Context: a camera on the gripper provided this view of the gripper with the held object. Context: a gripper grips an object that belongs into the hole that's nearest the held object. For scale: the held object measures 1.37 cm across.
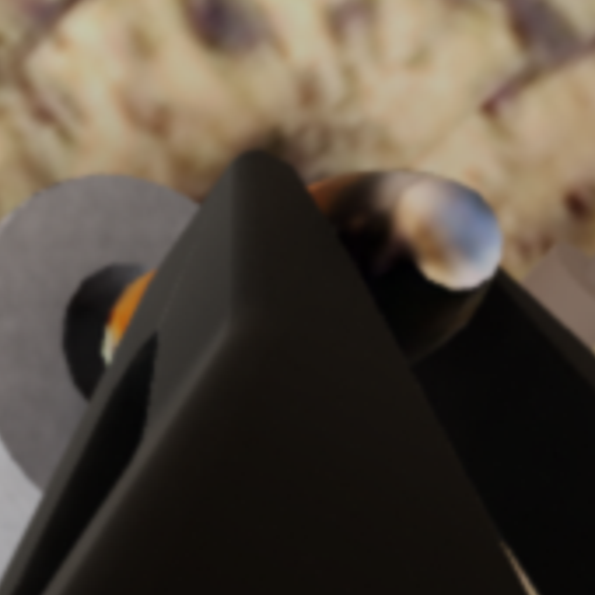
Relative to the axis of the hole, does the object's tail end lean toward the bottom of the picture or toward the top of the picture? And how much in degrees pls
2° down

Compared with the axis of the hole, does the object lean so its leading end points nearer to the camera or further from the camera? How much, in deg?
13° further

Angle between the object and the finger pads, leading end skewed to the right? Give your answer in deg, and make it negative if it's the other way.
1

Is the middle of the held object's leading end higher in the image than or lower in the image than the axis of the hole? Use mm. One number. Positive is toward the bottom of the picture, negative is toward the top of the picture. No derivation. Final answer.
1.7

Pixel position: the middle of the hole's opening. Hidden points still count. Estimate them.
(138, 345)

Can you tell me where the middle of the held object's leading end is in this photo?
(176, 348)

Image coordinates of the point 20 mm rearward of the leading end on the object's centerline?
(267, 314)

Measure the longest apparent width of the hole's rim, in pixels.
175

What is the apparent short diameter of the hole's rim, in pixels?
141

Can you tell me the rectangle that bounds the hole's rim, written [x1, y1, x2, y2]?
[61, 264, 210, 431]

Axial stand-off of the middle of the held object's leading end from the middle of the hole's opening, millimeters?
5.5 mm

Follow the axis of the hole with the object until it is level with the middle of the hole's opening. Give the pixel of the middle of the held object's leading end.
(145, 364)

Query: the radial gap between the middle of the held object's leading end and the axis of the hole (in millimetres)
1.7
